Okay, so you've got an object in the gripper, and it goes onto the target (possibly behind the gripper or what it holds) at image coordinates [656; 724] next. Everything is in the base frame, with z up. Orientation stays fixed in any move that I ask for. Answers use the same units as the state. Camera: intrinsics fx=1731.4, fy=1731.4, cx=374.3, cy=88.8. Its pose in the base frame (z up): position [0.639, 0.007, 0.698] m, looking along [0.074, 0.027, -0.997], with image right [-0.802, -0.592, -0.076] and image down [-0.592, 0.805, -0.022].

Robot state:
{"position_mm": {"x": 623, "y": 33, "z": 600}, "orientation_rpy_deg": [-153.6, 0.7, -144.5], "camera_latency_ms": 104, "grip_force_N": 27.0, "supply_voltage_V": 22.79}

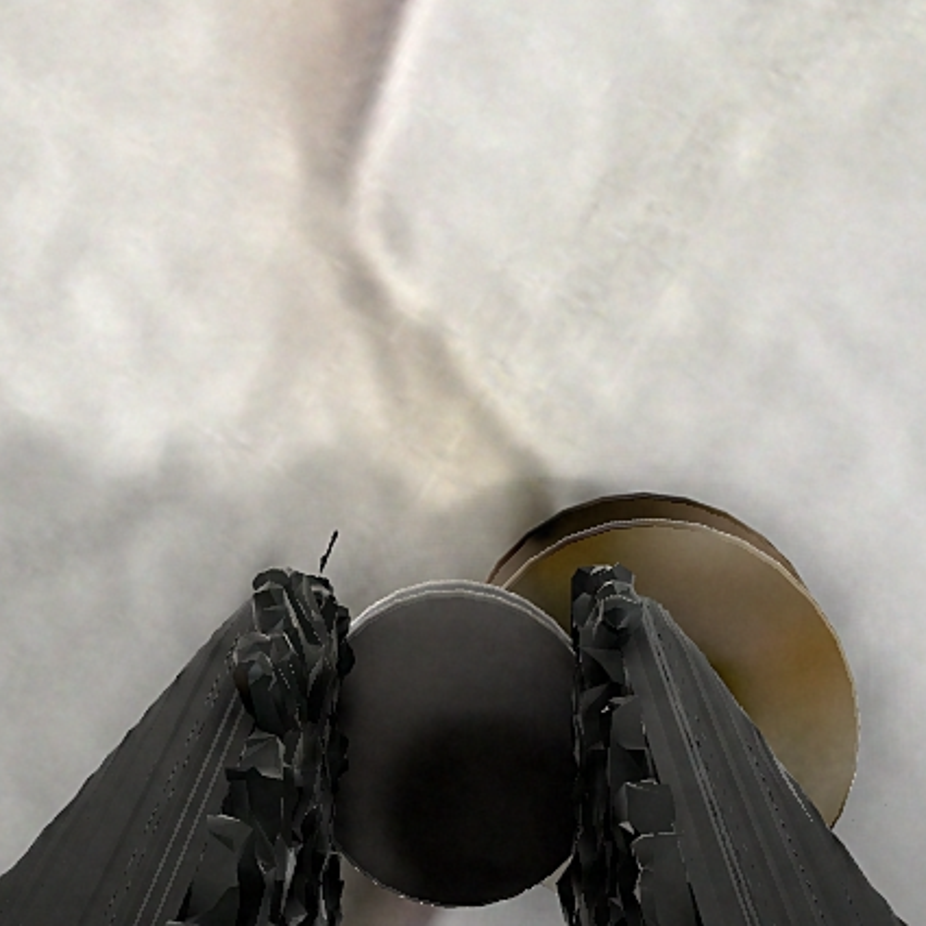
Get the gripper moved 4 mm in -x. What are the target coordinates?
{"x": 619, "y": 33, "z": 600}
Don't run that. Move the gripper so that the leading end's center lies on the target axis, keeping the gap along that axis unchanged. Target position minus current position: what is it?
{"x": -10, "y": -7, "z": 0}
